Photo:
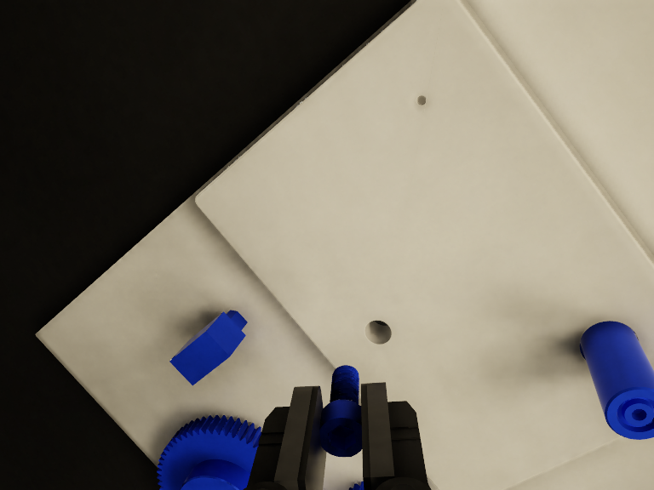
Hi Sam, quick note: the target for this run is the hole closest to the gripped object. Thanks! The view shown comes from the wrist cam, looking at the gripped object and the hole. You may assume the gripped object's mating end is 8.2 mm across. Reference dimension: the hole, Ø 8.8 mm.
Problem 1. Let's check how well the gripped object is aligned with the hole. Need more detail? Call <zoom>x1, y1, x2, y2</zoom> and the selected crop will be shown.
<zoom>250, 270, 440, 460</zoom>
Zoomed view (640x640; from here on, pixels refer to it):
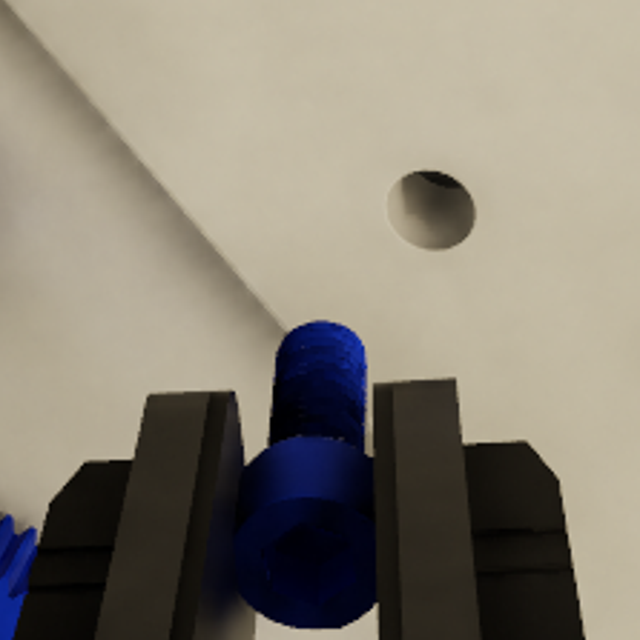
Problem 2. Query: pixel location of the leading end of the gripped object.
[321, 358]
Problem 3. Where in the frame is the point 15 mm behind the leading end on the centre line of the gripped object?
[315, 459]
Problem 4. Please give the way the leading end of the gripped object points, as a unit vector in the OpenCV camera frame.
[0.06, -0.35, 0.93]
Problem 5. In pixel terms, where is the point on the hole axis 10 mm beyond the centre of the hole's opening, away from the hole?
[414, 259]
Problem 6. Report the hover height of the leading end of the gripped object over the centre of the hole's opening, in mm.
26.9
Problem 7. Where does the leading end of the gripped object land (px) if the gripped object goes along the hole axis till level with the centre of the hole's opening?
[374, 217]
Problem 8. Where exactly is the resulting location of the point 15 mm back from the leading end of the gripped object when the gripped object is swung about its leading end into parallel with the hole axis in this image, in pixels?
[284, 455]
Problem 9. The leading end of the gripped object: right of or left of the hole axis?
Left
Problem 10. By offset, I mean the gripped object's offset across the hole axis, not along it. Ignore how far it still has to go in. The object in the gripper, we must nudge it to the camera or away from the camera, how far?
To the camera, 2.9 mm.
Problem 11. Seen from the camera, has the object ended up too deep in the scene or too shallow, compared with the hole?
Too deep
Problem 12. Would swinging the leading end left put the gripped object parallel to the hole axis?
No
